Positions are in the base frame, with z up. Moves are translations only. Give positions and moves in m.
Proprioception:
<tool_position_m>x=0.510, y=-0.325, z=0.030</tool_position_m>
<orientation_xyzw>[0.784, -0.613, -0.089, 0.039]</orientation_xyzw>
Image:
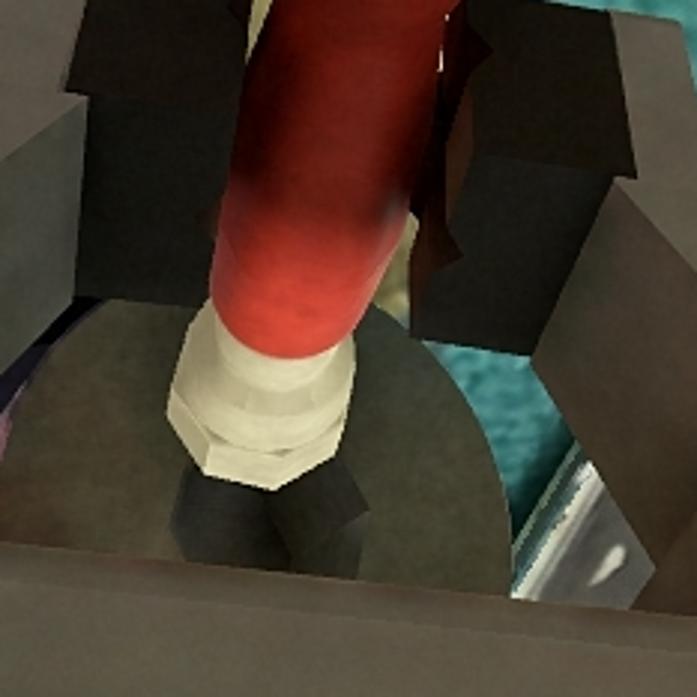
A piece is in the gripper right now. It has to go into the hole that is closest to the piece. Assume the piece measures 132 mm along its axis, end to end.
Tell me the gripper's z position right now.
0.030 m
